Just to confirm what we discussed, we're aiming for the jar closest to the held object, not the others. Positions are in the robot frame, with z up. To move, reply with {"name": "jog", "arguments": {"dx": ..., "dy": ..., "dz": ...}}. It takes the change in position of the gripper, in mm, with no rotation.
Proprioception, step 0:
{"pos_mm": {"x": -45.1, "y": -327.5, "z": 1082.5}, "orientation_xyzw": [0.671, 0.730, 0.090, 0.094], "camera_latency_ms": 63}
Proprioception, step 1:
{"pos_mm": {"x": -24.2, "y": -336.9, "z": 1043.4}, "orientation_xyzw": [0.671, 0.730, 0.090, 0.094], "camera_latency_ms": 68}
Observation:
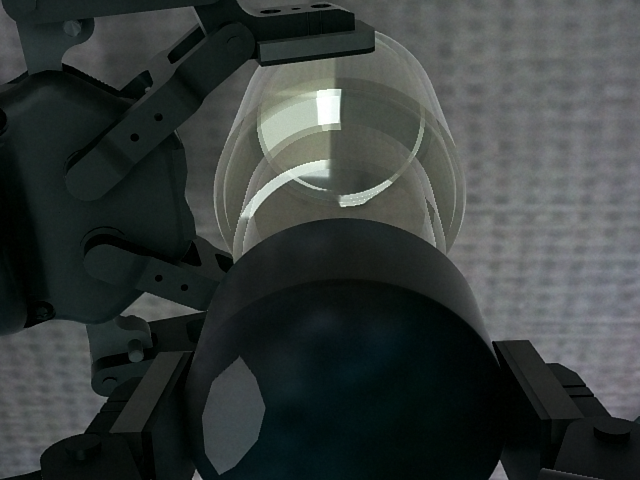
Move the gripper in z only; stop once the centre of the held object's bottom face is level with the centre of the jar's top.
{"name": "jog", "arguments": {"dx": 0.0, "dy": 0.0, "dz": -37.7}}
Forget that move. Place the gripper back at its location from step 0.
{"name": "jog", "arguments": {"dx": -20.9, "dy": 9.4, "dz": 39.1}}
